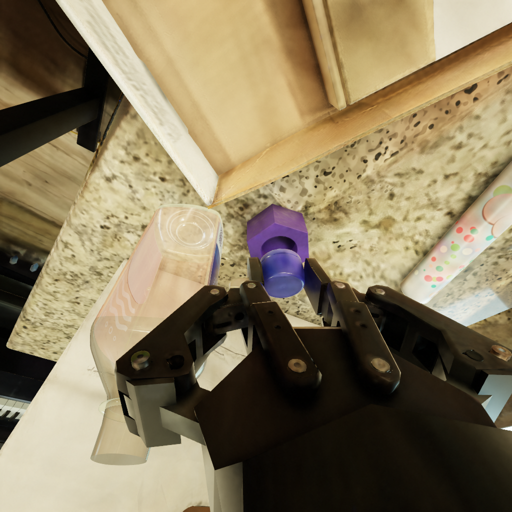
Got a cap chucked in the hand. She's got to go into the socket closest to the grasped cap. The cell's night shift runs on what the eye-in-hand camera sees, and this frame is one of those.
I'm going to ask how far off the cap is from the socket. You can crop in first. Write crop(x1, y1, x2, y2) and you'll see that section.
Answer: crop(210, 160, 350, 300)
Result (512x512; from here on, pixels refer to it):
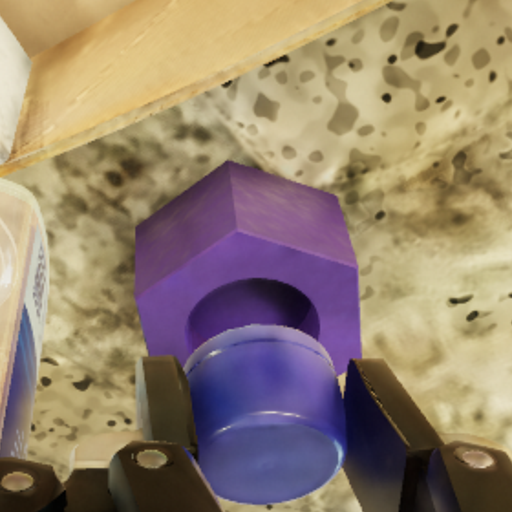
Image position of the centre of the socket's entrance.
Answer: [252, 333]
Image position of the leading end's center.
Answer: [256, 375]
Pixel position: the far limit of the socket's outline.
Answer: [258, 382]
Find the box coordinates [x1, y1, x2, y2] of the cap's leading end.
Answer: [180, 322, 331, 421]
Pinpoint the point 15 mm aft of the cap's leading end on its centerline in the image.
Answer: [264, 436]
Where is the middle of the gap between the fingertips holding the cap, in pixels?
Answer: [261, 399]
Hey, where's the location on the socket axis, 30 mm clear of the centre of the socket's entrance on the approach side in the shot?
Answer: [264, 421]
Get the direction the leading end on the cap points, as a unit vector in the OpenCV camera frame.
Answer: [-0.04, -0.74, 0.68]
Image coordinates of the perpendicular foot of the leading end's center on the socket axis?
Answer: [267, 442]
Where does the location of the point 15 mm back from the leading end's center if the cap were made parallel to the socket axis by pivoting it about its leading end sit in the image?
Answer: [263, 429]
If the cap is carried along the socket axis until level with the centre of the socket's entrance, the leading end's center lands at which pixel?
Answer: [241, 267]
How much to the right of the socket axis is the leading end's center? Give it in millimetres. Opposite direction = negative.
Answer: -0.4
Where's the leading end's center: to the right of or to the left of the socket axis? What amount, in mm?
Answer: left, 0.4 mm
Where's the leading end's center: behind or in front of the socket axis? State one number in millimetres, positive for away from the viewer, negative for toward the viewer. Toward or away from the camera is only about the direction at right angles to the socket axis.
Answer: -19.6
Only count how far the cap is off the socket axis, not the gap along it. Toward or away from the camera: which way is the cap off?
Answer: Toward the camera
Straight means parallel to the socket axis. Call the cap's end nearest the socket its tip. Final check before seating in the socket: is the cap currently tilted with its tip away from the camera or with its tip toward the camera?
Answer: It is tilted with its tip 7° toward the camera.
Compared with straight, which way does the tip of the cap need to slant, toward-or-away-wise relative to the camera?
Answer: Away from the camera
